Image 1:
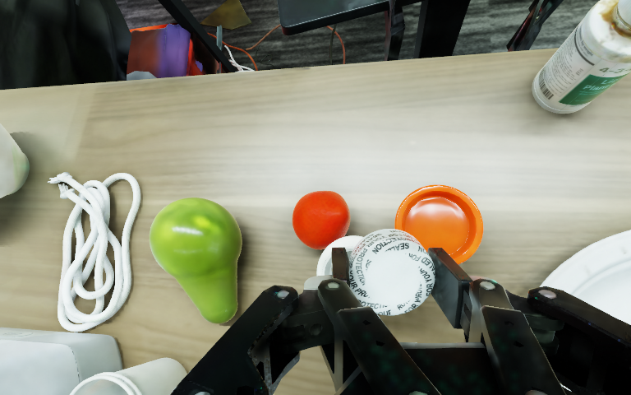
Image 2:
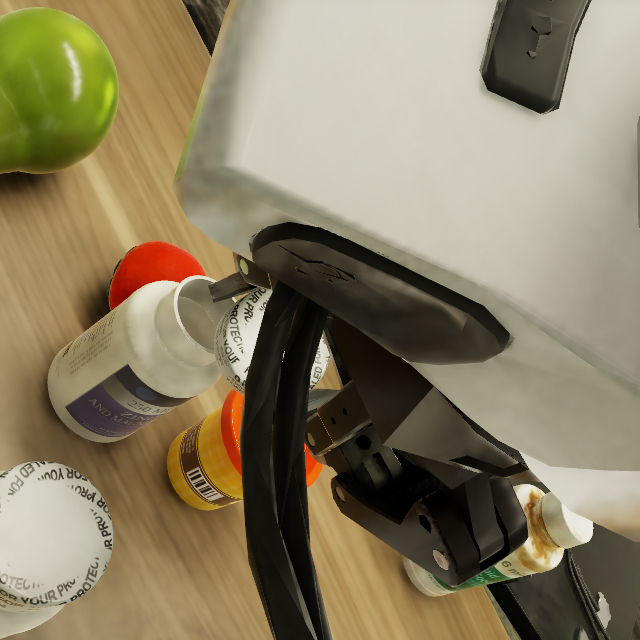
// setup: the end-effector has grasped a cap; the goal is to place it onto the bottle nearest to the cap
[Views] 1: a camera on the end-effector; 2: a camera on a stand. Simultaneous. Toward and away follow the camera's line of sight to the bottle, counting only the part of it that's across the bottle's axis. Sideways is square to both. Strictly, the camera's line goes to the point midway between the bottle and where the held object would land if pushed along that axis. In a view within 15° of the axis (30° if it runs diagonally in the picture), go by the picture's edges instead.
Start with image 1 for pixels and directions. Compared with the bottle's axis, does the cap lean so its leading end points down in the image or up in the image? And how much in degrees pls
up, 25.9 degrees

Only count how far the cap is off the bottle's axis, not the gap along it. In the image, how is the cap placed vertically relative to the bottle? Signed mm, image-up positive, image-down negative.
+7 mm

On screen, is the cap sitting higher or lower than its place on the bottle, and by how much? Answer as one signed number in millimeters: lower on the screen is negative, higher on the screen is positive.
+7 mm

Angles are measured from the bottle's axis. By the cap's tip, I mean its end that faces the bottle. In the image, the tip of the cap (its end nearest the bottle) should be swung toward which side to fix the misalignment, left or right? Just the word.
right

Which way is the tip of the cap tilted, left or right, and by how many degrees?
Left, 8.4 degrees

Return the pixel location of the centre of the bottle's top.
[350, 275]

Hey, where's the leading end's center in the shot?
[387, 262]

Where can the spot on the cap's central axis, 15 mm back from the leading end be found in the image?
[392, 277]

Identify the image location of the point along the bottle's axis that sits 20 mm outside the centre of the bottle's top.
[346, 277]

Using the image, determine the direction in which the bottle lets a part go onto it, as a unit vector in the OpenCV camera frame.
[0.20, 0.18, 0.96]

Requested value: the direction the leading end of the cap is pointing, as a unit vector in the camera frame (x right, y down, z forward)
[0.04, -0.27, 0.96]

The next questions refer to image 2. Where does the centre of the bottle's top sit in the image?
[210, 314]

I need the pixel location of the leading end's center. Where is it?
[263, 347]

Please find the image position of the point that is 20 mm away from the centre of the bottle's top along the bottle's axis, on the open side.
[244, 291]

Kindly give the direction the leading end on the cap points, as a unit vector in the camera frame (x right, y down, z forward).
[-0.42, 0.10, 0.90]

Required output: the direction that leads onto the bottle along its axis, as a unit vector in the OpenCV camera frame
[-0.67, 0.40, 0.62]

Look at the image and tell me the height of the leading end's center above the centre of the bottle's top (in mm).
9 mm

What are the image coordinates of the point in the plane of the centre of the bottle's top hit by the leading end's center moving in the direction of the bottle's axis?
[248, 356]

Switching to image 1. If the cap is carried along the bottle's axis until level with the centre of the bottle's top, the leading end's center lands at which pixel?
[387, 262]
